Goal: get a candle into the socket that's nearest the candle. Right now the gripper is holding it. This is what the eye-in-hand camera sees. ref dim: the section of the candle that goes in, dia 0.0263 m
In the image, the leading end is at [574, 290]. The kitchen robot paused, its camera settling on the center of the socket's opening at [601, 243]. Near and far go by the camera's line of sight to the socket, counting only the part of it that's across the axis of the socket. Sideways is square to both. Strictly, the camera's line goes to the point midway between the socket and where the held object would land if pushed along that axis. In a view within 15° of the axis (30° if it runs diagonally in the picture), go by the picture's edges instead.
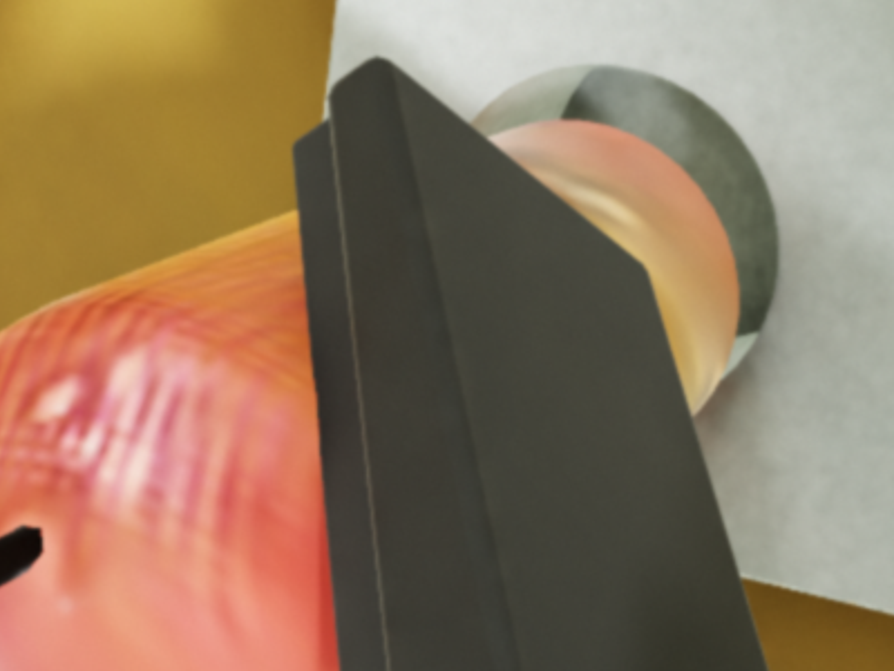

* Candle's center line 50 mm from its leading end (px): [291, 449]
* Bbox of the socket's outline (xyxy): [432, 65, 778, 416]
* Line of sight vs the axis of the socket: 20.7°
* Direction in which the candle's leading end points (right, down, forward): [0.36, -0.21, 0.91]
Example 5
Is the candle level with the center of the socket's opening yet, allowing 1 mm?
Yes
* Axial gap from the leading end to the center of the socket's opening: 0.4 mm
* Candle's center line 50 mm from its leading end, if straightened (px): [301, 463]
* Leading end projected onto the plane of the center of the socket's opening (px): [576, 289]
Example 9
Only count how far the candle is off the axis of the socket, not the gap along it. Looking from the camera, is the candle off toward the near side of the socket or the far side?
Far side
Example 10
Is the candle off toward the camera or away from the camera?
away from the camera
